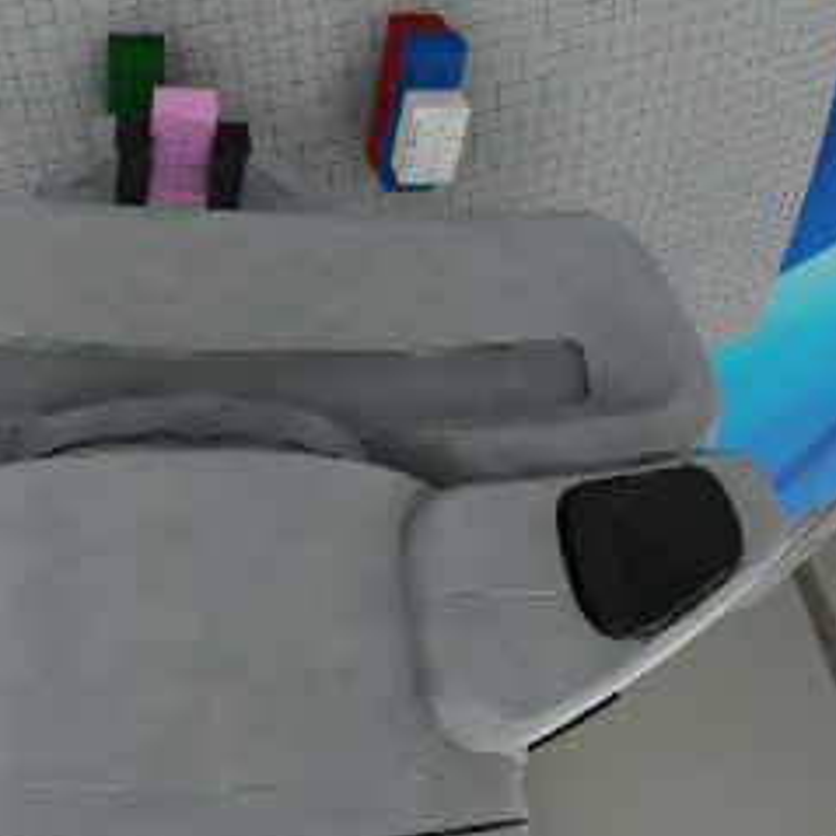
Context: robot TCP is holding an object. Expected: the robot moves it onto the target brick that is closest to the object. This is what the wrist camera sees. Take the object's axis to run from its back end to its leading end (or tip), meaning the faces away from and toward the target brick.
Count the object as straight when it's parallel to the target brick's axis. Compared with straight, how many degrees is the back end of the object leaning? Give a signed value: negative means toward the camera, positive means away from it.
+8°

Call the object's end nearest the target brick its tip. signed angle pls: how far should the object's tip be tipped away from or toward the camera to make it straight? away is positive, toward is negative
+8°

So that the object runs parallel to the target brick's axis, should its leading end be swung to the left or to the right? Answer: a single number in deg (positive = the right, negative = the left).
0

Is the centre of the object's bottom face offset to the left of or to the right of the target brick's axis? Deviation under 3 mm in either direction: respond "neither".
Right

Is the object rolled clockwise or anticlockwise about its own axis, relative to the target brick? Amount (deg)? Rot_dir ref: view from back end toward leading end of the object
Clockwise, 3°

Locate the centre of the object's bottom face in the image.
(179, 134)

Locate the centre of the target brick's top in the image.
(134, 103)

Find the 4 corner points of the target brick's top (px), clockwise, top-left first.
(109, 55), (161, 57), (157, 147), (108, 145)

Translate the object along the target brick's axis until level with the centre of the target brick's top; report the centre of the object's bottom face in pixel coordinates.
(178, 108)
